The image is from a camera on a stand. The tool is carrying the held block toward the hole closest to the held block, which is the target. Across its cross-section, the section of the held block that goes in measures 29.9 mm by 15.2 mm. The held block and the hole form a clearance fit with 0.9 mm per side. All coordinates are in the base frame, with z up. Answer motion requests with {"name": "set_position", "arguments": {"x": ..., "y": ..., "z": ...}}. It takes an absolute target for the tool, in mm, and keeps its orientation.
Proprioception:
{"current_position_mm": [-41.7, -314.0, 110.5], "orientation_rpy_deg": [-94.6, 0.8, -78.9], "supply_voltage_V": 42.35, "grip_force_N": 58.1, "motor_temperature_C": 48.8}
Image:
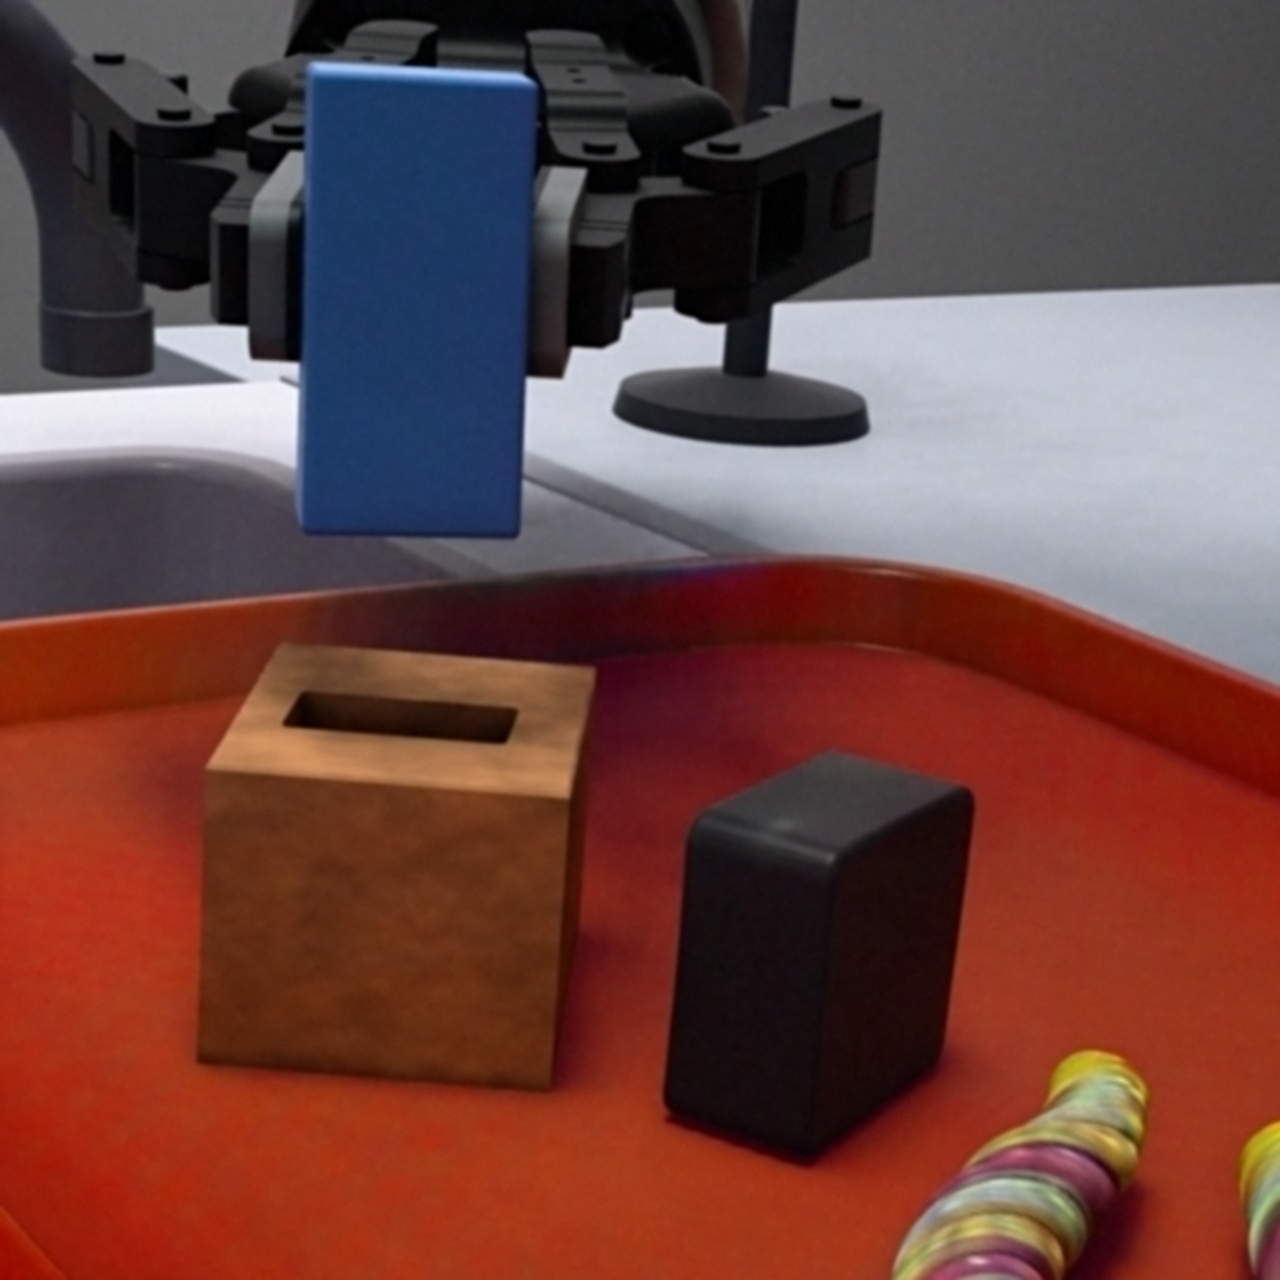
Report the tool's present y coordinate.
-314.0
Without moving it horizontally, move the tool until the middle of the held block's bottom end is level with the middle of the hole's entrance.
{"name": "set_position", "arguments": {"x": -41.7, "y": -314.0, "z": 81.3}}
